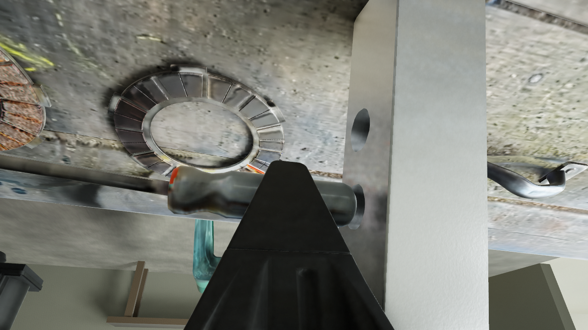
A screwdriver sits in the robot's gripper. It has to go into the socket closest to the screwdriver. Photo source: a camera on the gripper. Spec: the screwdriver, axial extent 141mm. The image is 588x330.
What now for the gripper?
Shift the screwdriver 3.8 mm farther from the camera. Then guide it straight in.

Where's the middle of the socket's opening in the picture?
[354, 206]

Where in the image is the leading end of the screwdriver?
[351, 206]

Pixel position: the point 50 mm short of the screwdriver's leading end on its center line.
[196, 187]

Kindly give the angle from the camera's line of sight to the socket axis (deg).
66°

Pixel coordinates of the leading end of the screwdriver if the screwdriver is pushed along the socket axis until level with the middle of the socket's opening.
[359, 207]
